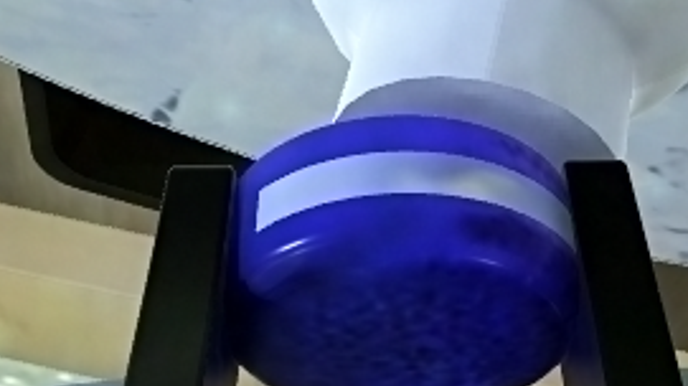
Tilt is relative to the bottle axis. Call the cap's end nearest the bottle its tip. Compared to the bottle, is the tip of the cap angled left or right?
Left.
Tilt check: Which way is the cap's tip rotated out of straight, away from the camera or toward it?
The tip is rotated 3° away from the camera.
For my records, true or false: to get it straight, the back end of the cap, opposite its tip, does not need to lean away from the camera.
False
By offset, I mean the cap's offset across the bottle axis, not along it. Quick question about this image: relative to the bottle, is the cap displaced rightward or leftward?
It's displaced leftward.
